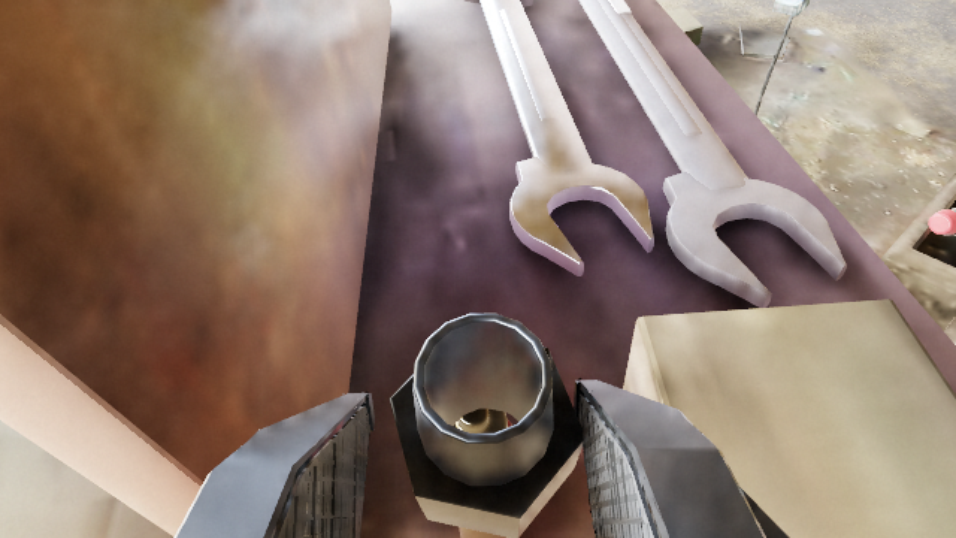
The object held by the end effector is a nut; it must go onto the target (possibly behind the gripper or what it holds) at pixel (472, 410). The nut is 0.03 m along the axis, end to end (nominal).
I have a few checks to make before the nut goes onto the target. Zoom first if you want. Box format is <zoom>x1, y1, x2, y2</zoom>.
<zoom>330, 178, 690, 538</zoom>
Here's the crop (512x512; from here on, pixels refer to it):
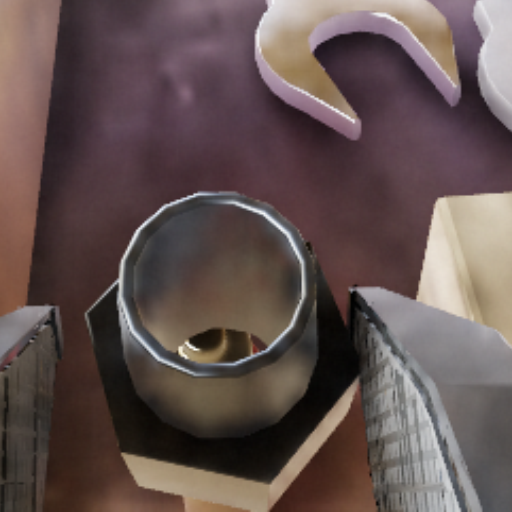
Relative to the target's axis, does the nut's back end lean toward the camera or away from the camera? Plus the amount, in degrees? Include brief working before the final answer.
Bottom at (224, 389)
30 mm back along its center line: (216, 278)
If it were straight, that would be at (208, 203)
The difference has a component of 69.2 px toward the camera
At about 10.58 px/mm, that's 69.2 / 10.58 = 6.5 mm
Its back end leans asin(6.5 / 30) = 13° that way, so its bottom points away from the camera
Final answer: toward, 13 degrees
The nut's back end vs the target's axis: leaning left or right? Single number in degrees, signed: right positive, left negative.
0
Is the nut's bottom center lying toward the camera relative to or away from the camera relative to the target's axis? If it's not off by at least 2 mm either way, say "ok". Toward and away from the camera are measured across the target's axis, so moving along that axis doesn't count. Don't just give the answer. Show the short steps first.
Bottom at (224, 389), target at (202, 330)
Gap along the axis ≈ 2.9 mm
Pushed straight on, it lands at (225, 403)
Its miss has a component of 74.5 px toward the camera
Scale that way ≈ 8.35 px/mm
Offset = 74.5 / 8.35 = 8.9 mm
Final answer: toward
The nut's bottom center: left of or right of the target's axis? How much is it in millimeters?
right, 1.7 mm
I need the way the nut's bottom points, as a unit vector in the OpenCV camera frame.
[0.03, 0.52, 0.85]
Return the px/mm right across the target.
9.0
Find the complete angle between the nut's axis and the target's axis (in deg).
13 degrees
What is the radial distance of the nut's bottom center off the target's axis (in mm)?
9.1 mm
